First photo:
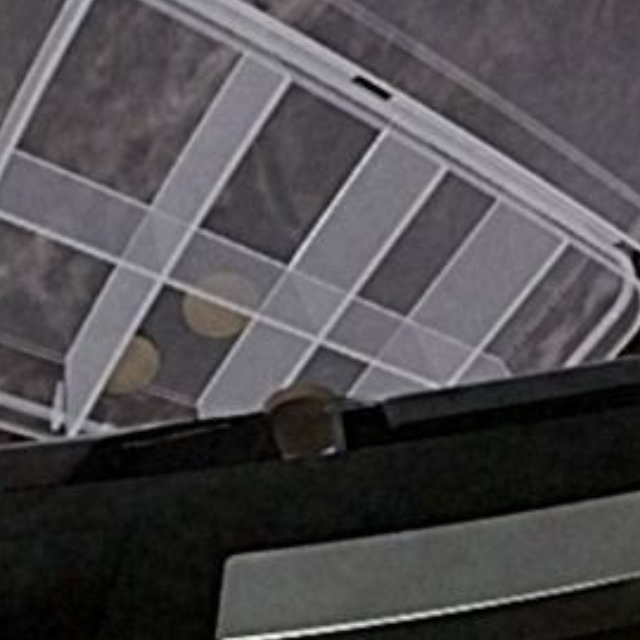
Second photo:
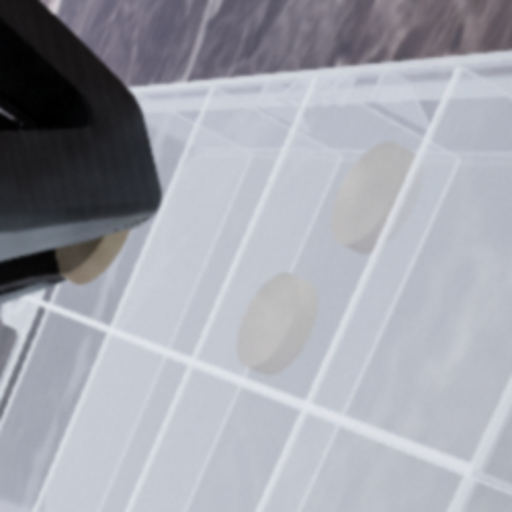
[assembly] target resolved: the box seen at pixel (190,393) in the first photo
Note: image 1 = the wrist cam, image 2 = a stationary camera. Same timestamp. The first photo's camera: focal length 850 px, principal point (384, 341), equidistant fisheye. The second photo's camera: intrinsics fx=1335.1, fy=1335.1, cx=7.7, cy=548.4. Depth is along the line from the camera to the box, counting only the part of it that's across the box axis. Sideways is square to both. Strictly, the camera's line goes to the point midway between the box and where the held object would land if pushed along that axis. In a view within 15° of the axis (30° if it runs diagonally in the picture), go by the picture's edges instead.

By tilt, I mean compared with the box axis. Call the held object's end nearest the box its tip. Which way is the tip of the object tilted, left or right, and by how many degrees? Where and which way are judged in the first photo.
Right, 9.9 degrees
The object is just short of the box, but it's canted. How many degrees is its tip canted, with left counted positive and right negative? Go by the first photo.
-9.9°
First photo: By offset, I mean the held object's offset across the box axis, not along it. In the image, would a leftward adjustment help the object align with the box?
Yes
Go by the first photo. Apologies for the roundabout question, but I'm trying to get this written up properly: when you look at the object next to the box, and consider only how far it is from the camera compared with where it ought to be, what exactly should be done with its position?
Move it closer to the camera
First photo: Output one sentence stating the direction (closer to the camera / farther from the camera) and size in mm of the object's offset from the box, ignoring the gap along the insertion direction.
The object is 5.3 mm farther from the camera.
